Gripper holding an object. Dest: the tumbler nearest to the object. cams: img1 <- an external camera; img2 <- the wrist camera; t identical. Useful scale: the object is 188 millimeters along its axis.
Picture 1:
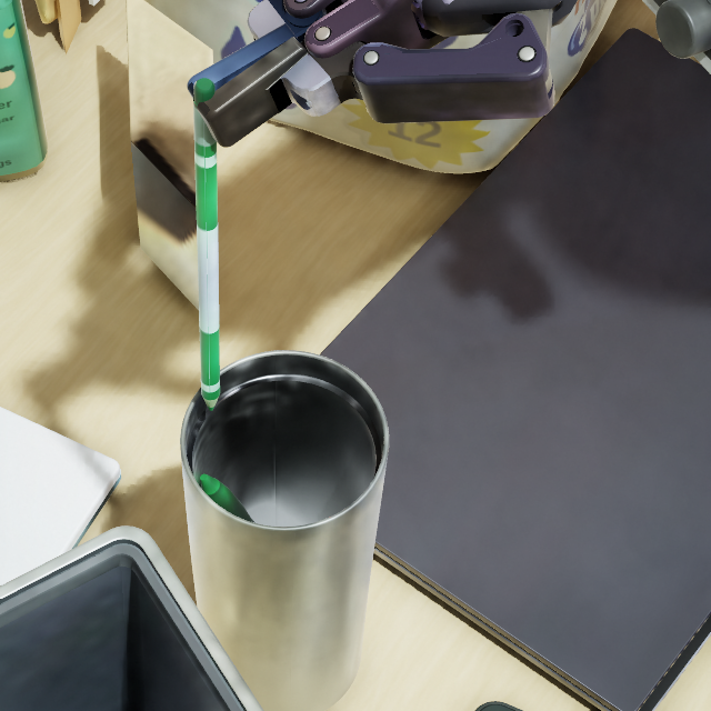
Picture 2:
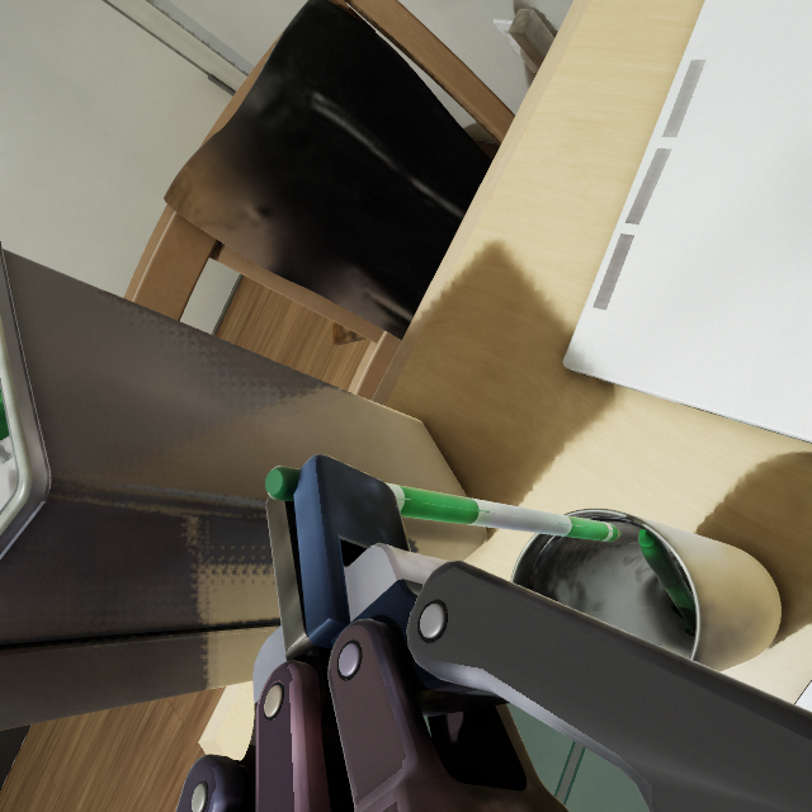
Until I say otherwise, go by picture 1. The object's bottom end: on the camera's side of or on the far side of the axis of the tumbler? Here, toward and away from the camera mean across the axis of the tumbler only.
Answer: far side
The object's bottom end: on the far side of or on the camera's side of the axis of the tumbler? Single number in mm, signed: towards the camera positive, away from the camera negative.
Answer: -13.6
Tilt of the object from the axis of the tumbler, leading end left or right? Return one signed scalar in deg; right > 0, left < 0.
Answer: -1.0
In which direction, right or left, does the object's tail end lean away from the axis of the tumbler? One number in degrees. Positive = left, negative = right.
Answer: -1.0
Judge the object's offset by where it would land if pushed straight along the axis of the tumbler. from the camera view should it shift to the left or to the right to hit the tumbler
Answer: to the right
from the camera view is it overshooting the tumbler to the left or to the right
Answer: to the left
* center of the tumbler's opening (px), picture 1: (284, 437)
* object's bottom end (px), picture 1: (211, 409)
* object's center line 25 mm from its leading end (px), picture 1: (210, 373)
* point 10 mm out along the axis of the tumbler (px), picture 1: (284, 424)
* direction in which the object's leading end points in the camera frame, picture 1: [-0.05, 0.56, 0.83]
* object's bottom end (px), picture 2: (619, 534)
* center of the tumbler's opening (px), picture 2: (596, 607)
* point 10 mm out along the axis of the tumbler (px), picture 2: (586, 607)
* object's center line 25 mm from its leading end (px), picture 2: (596, 530)
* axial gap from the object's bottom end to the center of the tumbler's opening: 0.2 mm
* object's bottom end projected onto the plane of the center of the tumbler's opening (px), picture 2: (620, 534)
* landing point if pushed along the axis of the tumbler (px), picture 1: (211, 409)
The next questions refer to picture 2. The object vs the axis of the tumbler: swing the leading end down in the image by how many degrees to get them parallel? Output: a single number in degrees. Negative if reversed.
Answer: 0.9
